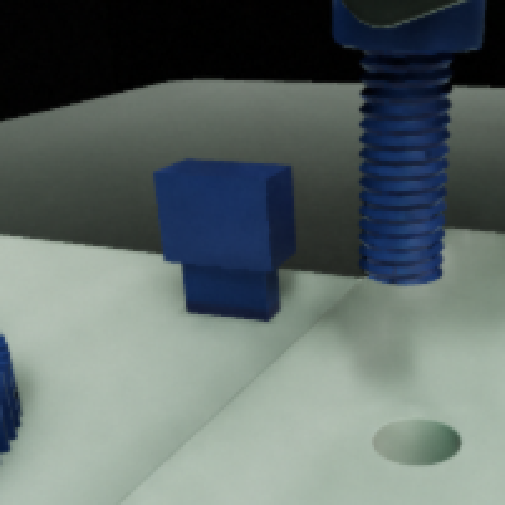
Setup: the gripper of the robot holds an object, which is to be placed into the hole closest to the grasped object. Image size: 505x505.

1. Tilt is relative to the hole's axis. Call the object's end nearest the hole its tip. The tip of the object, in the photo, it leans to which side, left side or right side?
left
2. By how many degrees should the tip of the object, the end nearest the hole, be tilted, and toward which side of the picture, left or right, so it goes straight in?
2° to the right
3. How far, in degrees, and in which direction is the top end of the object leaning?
2° to the right
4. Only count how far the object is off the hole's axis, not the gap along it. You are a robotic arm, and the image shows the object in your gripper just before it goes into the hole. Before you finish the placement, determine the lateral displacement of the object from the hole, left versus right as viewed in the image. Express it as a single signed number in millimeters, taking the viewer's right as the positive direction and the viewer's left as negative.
-1.7 mm
